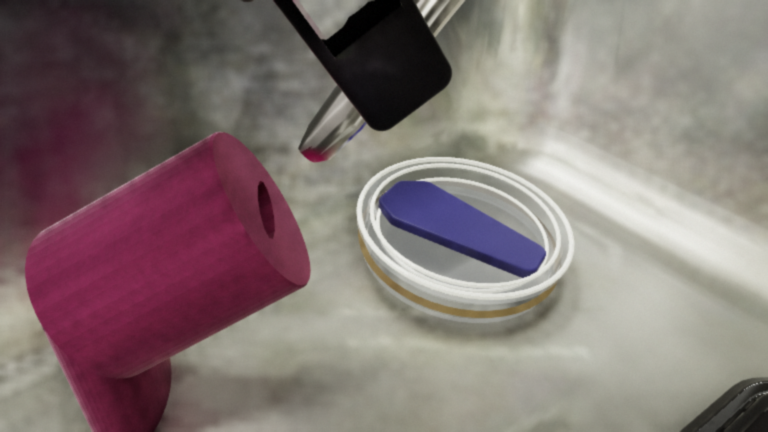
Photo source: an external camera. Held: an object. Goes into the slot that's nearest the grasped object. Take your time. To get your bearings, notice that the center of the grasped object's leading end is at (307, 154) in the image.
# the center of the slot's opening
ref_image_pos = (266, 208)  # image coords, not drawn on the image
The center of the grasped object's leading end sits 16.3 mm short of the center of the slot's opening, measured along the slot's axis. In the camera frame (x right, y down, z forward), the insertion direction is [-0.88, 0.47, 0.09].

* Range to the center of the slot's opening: 13.7 cm
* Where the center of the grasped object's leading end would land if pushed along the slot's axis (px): (252, 184)
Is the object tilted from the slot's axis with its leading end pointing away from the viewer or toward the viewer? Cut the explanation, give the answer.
Away
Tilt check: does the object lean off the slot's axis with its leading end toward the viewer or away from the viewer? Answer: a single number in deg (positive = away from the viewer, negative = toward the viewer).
+10
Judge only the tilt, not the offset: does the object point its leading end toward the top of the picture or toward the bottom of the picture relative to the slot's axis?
Down
